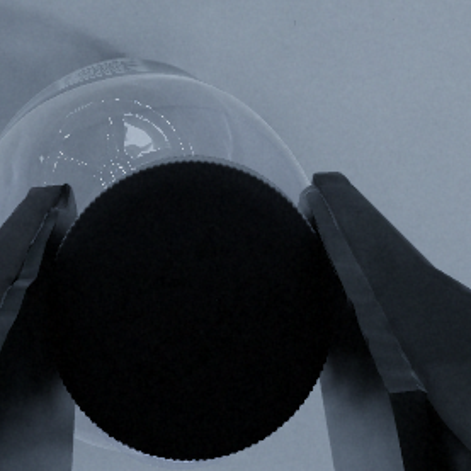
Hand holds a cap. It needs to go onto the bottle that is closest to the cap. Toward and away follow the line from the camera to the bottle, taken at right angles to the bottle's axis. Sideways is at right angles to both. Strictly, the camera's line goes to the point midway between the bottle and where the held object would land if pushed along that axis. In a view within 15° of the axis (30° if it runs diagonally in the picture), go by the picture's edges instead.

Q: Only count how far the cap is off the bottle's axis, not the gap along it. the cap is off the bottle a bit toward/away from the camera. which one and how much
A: toward, 8.7 mm
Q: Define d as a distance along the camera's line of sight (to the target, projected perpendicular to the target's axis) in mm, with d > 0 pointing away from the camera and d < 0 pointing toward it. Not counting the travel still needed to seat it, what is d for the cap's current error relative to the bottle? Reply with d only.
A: -8.7
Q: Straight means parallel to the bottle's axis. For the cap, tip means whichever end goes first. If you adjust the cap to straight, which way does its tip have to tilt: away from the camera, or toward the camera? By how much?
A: Toward the camera, 9 degrees
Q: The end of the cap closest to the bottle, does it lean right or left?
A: It leans right.
